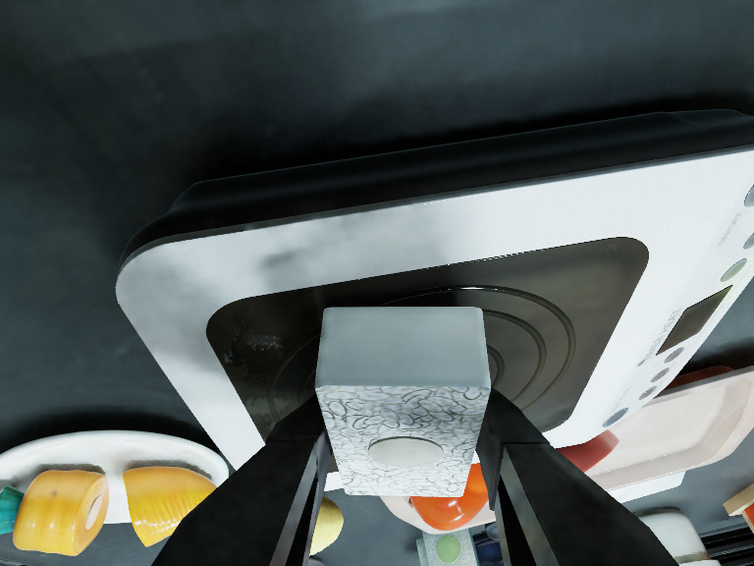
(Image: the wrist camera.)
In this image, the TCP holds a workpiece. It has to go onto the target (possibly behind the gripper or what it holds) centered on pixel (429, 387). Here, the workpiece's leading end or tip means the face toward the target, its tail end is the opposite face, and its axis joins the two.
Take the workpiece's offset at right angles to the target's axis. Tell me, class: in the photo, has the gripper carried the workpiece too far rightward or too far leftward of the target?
It has carried it too far leftward.
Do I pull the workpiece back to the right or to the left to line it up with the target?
right
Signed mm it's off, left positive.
7.1 mm
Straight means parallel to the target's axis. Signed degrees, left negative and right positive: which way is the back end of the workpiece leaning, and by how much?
-11.1°
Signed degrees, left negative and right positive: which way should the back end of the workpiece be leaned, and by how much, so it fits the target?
+11.1°
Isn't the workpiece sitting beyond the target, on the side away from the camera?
No
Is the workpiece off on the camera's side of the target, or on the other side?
the camera's side
